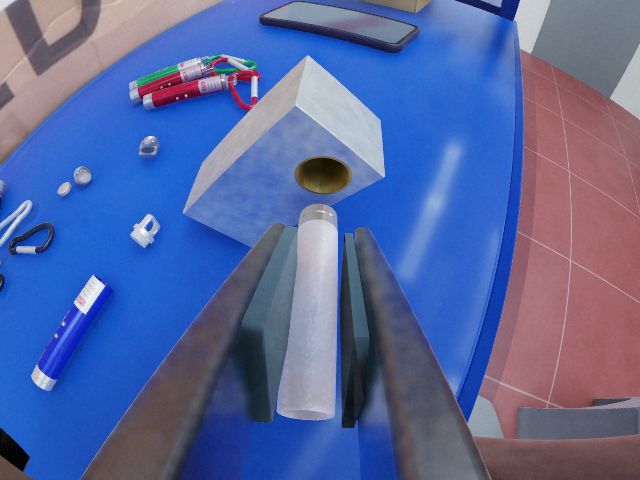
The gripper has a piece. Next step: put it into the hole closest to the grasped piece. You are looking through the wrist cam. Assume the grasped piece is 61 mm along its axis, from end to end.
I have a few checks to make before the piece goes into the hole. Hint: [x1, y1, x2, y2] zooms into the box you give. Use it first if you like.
[160, 120, 460, 420]
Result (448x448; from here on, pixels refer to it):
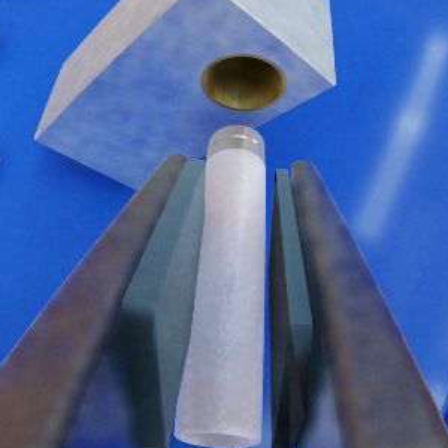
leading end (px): (237, 141)
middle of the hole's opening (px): (243, 84)
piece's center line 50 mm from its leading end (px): (214, 367)
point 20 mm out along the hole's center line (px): (235, 165)
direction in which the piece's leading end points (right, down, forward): [0.07, -0.73, 0.68]
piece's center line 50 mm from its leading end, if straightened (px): (213, 381)
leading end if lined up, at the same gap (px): (240, 112)
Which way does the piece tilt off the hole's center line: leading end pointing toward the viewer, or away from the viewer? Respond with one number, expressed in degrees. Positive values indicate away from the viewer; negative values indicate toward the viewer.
+12
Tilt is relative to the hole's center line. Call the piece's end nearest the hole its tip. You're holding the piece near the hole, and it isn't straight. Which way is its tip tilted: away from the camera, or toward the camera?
away
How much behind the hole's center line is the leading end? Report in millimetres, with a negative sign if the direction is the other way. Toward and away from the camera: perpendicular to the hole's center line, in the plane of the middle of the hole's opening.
+10
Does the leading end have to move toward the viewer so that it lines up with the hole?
yes
